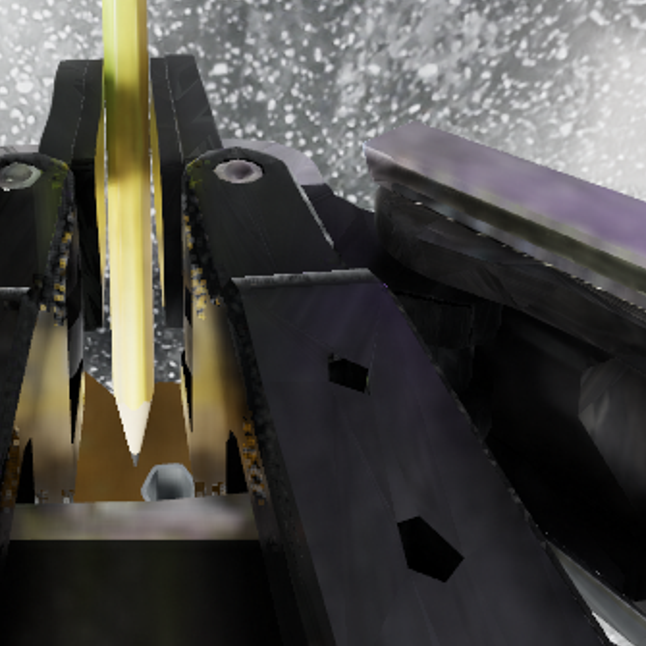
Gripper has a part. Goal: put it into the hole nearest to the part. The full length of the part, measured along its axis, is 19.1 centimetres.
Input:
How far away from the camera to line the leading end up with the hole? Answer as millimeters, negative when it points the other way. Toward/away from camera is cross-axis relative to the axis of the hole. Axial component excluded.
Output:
+3.4
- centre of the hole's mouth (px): (169, 489)
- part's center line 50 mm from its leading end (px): (129, 217)
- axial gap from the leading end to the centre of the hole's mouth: 9.6 mm
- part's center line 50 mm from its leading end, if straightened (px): (124, 216)
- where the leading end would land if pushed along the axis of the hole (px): (137, 509)
